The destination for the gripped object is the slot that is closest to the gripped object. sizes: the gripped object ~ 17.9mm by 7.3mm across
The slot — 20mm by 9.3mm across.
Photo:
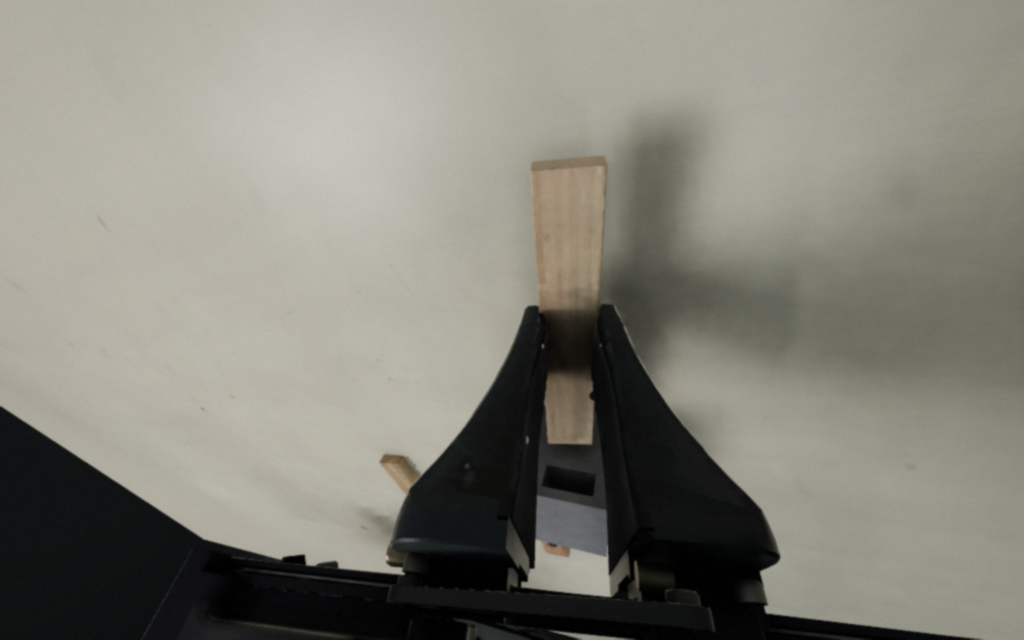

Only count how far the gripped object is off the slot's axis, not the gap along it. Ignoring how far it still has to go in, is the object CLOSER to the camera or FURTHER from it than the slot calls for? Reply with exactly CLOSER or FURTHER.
FURTHER

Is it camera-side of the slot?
No.

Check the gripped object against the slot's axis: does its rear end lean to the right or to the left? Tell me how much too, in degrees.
Right, 1°

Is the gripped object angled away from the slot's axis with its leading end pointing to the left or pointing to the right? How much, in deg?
Left, 1°

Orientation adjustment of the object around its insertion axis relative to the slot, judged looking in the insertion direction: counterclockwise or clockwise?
clockwise

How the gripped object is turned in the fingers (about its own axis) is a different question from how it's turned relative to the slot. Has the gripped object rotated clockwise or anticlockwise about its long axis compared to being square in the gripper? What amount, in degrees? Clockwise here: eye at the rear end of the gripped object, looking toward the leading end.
Anticlockwise, 1°
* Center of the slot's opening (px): (568, 480)
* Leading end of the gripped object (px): (569, 436)
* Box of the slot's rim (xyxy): [541, 464, 595, 496]
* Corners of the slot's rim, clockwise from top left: (546, 464), (595, 474), (593, 496), (541, 486)
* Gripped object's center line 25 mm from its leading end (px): (569, 396)
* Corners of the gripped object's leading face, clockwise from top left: (548, 429), (591, 429), (592, 445), (547, 444)
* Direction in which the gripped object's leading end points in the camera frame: [0.10, 0.79, 0.60]
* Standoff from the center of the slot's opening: 7.1 mm
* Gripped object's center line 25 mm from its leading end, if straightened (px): (567, 396)
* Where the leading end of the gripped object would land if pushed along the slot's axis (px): (570, 447)
